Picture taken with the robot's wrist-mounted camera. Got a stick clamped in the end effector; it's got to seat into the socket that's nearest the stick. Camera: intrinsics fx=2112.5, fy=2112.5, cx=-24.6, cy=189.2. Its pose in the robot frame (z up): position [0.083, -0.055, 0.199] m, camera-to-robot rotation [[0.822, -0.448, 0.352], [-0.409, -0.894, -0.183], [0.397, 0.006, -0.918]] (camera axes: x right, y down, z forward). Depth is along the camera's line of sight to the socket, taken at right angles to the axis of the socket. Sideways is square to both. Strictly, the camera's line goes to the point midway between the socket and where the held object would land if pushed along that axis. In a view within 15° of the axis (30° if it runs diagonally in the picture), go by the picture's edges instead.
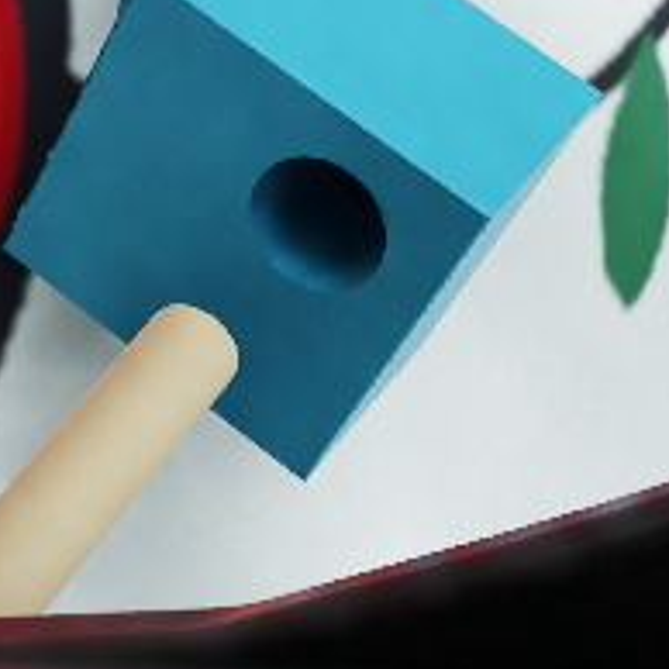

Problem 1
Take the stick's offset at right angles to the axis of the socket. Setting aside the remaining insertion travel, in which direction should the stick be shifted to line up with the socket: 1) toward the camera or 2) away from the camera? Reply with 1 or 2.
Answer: 1

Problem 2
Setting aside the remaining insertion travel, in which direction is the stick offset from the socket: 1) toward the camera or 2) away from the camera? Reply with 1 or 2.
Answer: 2

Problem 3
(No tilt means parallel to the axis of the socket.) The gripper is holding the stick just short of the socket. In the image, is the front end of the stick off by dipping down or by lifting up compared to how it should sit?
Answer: up

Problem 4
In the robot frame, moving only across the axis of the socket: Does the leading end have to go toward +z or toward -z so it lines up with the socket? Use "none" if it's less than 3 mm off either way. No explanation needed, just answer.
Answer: +z

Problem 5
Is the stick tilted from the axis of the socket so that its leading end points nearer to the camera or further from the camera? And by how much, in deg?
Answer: 11° nearer

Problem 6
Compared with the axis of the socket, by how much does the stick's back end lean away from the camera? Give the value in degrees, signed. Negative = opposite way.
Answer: 11

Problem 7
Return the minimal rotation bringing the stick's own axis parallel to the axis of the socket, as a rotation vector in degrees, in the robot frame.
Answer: [-4, 7, -8]

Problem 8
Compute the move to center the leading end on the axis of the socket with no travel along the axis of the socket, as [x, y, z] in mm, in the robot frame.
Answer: [2.0, 2.2, 3.9]

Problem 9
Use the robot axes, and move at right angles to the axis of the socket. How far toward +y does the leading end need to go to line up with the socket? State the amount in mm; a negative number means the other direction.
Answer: 2.2
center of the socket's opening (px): (316, 225)
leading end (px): (198, 340)
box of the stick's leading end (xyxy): [155, 300, 242, 379]
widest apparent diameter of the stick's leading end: 100 px
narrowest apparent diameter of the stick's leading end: 62 px
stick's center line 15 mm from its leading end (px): (98, 461)
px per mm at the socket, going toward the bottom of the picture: 12.2
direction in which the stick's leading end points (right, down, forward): [0.56, -0.56, 0.61]

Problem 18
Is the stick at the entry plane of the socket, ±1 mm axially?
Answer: no
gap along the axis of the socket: 15.2 mm
